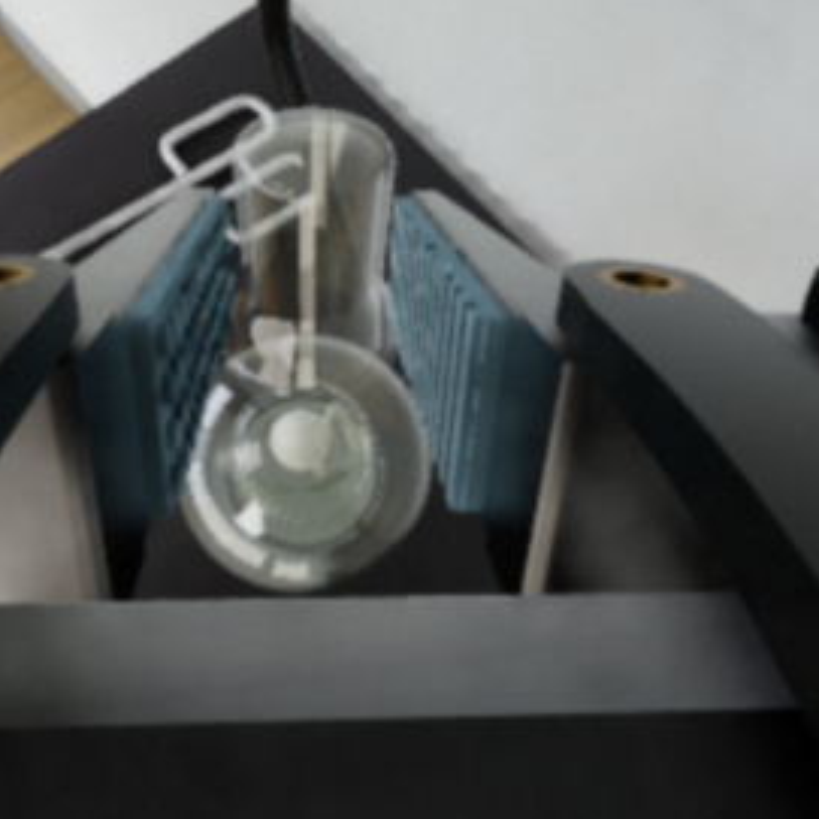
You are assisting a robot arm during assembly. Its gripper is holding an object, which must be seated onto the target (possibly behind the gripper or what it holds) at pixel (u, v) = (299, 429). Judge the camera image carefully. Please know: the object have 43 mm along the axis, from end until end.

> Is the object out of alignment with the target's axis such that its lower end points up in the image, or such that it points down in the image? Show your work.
Lower end at (311,332)
30 mm back along its center line: (313,202)
If it were straight, that would be at (311,270)
The difference has a component of 76.8 px up in the image
At about 5.87 px/mm, that's 76.8 / 5.87 = 13.1 mm
Its back end leans asin(13.1 / 30) = 26° that way, so its lower end points down in the image
So: down
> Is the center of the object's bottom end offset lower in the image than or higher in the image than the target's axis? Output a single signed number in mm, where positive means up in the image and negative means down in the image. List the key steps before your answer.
Lower end at (311,332), target at (299,429)
Gap along the axis ≈ 55.7 mm
Pushed straight on, it lands at (312,394)
Its miss has a component of 35.2 px up in the image
Scale that way ≈ 3.58 px/mm
Offset = 35.2 / 3.58 = 9.8 mm
So: 9.8
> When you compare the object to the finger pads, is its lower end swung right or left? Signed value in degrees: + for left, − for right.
0
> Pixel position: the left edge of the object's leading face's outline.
(222,331)
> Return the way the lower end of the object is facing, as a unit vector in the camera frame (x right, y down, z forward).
[-0.03, 0.67, 0.74]
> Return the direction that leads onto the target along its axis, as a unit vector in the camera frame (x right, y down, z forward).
[-0.03, 0.28, 0.96]
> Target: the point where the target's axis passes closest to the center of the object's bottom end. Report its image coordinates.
(293,381)
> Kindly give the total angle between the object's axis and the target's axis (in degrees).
26
